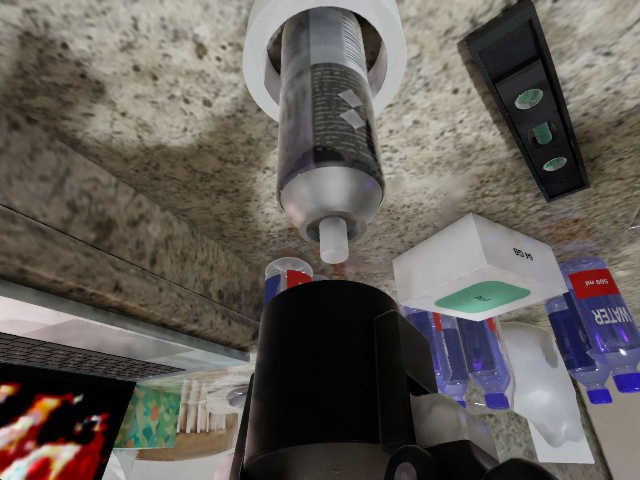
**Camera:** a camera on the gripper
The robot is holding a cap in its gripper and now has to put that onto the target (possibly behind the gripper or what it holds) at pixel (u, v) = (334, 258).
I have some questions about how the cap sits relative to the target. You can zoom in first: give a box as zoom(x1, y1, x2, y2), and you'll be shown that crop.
zoom(190, 140, 430, 380)
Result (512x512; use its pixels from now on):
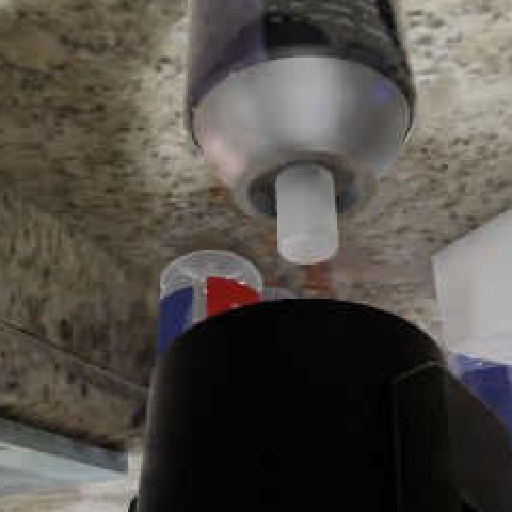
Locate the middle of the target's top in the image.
(308,252)
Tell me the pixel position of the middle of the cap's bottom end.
(300,389)
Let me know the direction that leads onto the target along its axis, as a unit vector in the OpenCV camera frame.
[-0.03, -0.86, 0.51]
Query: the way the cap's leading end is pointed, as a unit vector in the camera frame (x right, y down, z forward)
[-0.01, -0.70, 0.71]
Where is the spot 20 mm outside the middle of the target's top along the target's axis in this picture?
(314,349)
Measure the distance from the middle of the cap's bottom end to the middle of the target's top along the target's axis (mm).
29
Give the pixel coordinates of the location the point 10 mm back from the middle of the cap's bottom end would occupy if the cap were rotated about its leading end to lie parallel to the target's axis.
(303,448)
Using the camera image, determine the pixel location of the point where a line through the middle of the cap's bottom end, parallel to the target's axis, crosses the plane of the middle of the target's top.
(293,242)
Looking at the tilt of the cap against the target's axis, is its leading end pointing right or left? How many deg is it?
0 degrees
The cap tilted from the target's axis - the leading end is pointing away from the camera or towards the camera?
Away
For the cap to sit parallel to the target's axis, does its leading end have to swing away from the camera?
No
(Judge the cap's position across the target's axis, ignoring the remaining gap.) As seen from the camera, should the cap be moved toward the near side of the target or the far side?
far
